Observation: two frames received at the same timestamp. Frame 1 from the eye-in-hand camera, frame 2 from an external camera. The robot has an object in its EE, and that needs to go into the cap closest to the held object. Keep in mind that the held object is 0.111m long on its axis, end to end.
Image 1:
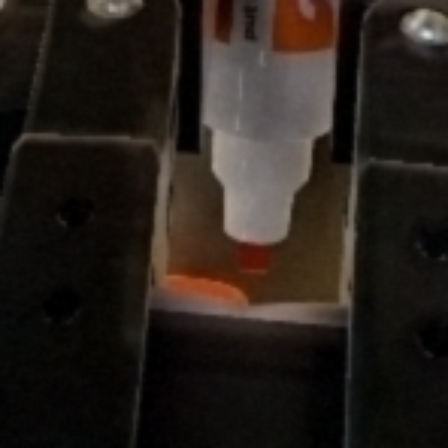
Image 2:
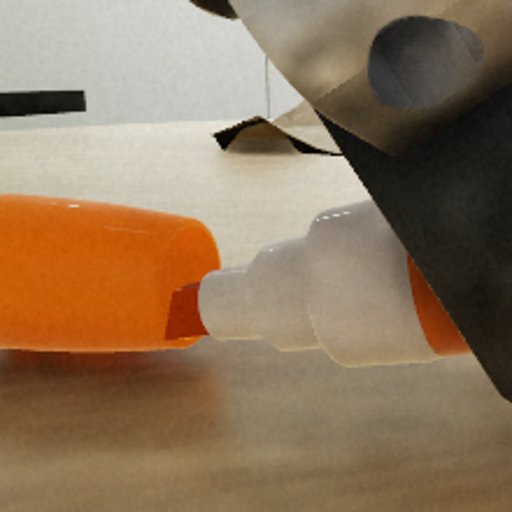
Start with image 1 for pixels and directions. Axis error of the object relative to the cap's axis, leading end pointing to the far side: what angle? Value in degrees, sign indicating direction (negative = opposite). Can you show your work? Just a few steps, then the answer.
If it were straight, the object would be seen about 78° from end-on
It's seen about 66° from end-on
Its back end leans 78 - 66 = 12° to the near side, so its leading end points to the far side
Answer: 12
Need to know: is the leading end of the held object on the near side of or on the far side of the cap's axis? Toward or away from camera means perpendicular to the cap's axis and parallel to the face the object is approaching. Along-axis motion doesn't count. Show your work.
Image 1: leading end at [252, 277], cap at [182, 291]
Image 2: leading end at [168, 322], cap at [191, 282]
Let g be the gap along the axis, d the offset away from image 1's camera, and s the offset to the right in image 1
s ≈ 7.9 mm
In image 1 it looks 2.1 mm out along the axis: 0.98 g + 0.22 d = 2.1
In image 2 it looks 4.3 mm across the axis (down is positive): 0.96 d + 0.29 s = 4.3
Solving: g = 1.7 mm, d = 2.1 mm
Answer: far side
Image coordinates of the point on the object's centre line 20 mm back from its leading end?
[265, 108]
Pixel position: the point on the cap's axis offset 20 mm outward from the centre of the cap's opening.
[196, 111]
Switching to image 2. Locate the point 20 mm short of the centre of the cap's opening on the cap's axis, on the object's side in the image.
[360, 293]
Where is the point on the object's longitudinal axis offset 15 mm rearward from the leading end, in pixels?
[300, 303]
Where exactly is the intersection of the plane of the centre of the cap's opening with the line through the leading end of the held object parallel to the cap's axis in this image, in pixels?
[153, 321]
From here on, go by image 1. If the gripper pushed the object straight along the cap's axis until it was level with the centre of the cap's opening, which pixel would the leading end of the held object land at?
[251, 292]
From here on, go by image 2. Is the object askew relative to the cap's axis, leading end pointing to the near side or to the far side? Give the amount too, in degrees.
far side, 4°
